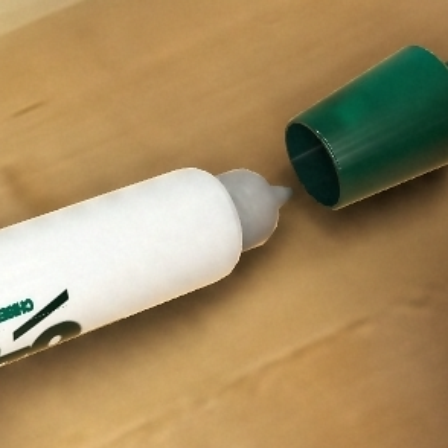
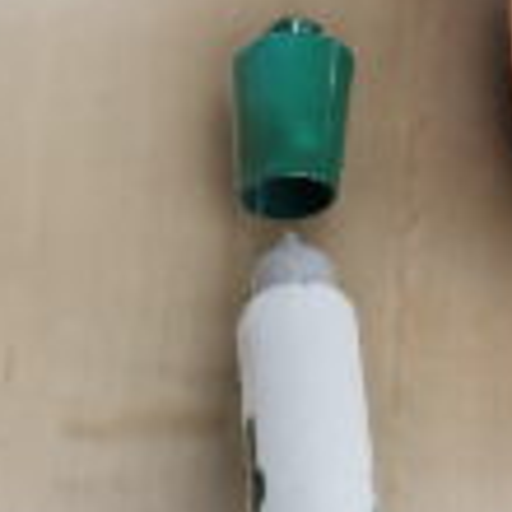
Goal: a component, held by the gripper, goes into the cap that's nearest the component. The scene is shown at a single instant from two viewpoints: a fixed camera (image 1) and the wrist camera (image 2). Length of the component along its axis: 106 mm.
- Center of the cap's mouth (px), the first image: (312, 165)
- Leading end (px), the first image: (290, 191)
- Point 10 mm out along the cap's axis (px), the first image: (256, 194)
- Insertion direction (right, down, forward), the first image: [0.87, -0.46, 0.17]
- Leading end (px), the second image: (288, 232)
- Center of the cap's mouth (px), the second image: (287, 198)
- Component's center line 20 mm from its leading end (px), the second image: (298, 341)
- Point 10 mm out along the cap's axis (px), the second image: (286, 259)
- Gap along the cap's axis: 5 mm
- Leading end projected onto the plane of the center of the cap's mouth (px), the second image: (289, 205)
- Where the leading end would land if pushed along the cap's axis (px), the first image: (315, 178)
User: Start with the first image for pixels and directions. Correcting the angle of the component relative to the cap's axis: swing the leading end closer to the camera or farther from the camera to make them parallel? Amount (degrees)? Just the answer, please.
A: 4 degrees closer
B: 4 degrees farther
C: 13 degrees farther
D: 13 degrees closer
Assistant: D
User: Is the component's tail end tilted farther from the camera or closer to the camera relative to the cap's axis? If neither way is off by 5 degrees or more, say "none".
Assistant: Closer
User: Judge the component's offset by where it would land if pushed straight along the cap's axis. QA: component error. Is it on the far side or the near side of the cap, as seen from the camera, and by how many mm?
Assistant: Far side, 1 mm
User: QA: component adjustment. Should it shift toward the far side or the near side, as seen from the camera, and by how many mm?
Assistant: Near side, 1 mm
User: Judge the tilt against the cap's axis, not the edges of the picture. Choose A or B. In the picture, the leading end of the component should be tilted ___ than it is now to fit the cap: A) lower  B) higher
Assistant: B
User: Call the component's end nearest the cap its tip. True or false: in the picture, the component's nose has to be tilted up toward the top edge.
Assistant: True
